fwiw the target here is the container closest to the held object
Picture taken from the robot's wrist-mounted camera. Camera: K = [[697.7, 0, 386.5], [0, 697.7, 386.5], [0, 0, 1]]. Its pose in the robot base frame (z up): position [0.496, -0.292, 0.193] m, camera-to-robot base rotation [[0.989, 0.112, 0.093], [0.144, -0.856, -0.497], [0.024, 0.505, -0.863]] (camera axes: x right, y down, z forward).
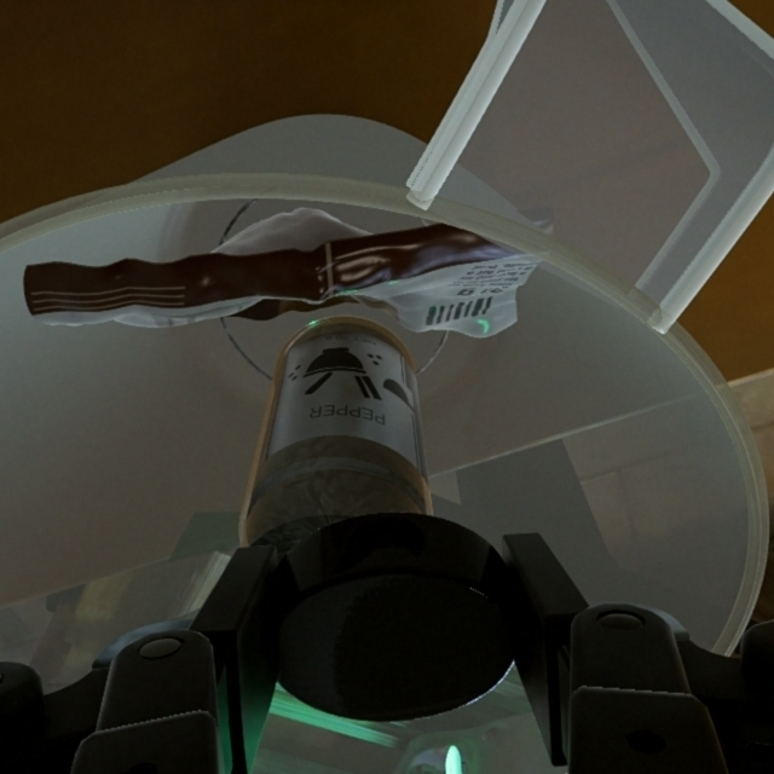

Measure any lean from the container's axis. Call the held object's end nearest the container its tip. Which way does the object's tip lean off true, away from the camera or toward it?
Toward
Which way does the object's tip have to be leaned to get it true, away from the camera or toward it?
Away
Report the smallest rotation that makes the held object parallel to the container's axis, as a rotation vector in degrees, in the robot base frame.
[-5, -2, 0]
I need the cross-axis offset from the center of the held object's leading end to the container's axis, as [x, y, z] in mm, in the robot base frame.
[-10.0, -8.0, 0.0]
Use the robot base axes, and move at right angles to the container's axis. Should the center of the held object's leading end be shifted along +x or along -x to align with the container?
-x
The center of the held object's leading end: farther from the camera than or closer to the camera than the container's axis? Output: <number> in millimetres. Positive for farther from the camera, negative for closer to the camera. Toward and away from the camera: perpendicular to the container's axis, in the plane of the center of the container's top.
-7
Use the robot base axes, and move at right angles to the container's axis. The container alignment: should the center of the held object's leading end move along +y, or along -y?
-y
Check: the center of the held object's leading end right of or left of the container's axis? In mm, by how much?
right, 11 mm
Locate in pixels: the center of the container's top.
(336, 541)
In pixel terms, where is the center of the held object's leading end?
(390, 595)
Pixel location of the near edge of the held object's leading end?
(394, 510)
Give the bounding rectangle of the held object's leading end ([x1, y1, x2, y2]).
[269, 510, 509, 665]
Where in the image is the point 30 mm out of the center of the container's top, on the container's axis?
(330, 657)
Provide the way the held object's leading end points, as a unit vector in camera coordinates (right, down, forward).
[-0.04, -0.58, 0.81]
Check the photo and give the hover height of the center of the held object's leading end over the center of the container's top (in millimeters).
22 mm
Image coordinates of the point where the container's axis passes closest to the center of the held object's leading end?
(332, 620)
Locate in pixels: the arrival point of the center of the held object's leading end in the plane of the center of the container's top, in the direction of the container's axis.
(387, 518)
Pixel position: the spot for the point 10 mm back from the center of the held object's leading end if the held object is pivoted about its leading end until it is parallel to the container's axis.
(391, 639)
